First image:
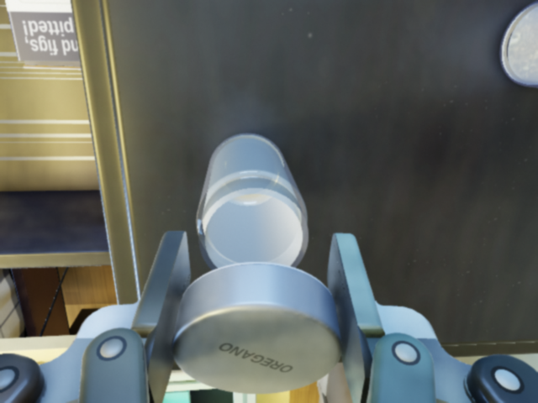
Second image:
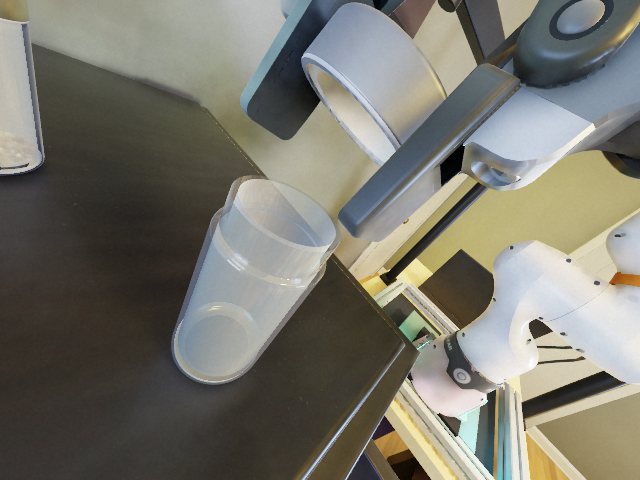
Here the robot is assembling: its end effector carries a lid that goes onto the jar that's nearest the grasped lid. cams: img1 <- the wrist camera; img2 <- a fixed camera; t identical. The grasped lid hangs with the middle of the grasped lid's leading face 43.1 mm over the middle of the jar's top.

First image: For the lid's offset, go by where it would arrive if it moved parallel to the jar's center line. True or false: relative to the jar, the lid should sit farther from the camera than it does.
False
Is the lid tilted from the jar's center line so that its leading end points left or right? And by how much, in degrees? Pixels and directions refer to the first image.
right, 4.7 degrees
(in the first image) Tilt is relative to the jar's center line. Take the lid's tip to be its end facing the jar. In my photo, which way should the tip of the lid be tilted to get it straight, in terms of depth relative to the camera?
Away from the camera
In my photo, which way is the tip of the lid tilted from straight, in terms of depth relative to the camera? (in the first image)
Toward the camera
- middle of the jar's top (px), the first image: (252, 225)
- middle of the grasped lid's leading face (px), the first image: (257, 312)
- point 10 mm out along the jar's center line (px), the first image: (253, 237)
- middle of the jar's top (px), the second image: (277, 236)
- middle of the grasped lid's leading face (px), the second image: (356, 127)
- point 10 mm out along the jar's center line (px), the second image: (288, 214)
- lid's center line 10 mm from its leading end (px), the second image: (382, 99)
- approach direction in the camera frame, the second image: [-0.50, 0.72, 0.49]
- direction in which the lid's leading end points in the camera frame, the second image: [-0.70, 0.67, 0.25]
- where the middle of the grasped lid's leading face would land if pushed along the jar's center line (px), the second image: (292, 234)
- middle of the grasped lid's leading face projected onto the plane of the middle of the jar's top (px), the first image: (252, 243)
